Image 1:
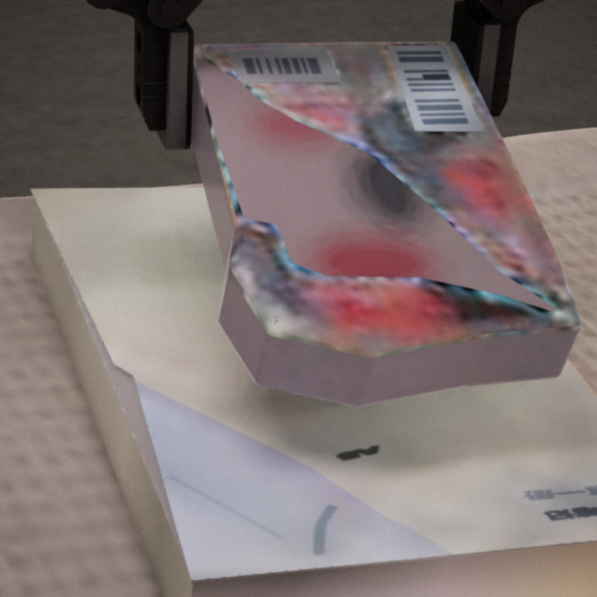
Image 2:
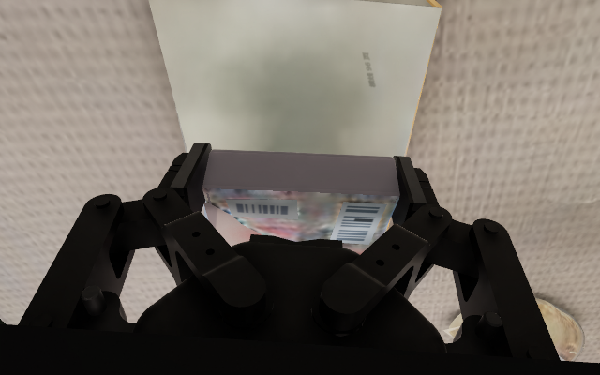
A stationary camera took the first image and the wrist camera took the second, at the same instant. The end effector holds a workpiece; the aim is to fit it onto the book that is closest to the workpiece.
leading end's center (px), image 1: (352, 241)
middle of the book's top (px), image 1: (328, 337)
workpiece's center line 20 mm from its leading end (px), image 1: (366, 190)
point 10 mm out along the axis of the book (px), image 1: (331, 308)
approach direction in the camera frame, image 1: [-0.11, 0.87, 0.49]
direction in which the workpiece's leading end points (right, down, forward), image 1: [-0.17, 0.69, 0.71]
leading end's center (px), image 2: (292, 217)
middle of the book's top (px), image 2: (294, 167)
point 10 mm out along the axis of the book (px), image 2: (293, 176)
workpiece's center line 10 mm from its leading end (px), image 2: (292, 232)
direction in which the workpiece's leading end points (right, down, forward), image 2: [0.03, -0.83, 0.56]
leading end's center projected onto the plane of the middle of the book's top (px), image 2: (293, 178)
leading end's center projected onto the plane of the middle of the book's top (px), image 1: (337, 353)

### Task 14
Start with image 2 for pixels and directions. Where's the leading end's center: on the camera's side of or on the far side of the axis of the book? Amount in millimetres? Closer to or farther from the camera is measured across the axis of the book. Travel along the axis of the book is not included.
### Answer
far side, 9.1 mm

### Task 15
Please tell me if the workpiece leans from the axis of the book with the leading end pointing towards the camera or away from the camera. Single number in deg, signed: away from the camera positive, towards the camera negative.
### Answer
-16.7

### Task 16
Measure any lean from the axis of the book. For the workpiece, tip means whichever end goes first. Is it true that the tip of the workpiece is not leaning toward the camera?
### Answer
No

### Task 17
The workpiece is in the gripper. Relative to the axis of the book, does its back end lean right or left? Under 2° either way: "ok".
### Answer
ok
